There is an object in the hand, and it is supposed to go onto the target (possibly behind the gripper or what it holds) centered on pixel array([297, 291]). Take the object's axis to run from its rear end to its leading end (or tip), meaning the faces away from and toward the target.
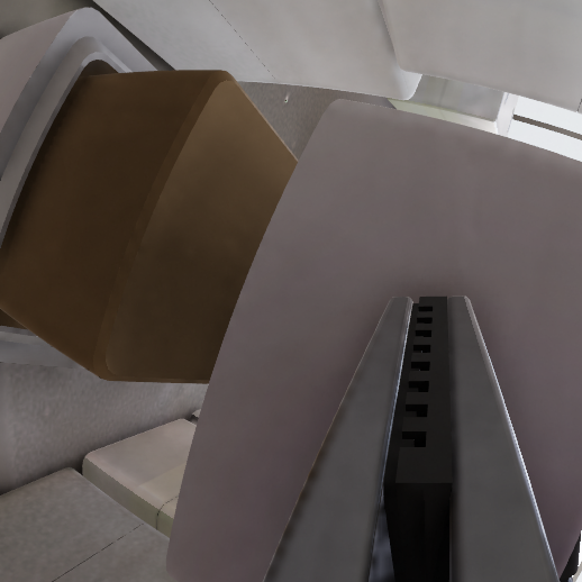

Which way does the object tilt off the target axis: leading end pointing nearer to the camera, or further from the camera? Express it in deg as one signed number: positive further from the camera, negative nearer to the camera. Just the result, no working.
0
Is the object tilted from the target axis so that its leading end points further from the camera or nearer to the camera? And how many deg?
0 degrees
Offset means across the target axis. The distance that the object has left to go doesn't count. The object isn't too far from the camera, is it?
Yes, it is.
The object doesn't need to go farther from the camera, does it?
No, it doesn't.
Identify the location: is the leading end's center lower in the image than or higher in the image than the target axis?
lower
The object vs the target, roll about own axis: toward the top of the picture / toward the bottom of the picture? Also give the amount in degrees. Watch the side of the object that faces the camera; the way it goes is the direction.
0 degrees
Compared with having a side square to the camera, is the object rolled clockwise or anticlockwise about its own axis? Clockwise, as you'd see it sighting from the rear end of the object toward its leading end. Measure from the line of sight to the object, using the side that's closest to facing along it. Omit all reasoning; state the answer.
anticlockwise
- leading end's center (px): (362, 367)
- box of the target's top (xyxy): [95, 63, 377, 385]
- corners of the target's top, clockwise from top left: (226, 63), (377, 261), (334, 385), (95, 380)
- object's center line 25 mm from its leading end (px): (415, 387)
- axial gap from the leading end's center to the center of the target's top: 31.7 mm
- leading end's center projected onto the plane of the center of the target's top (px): (299, 344)
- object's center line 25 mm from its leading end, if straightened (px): (416, 386)
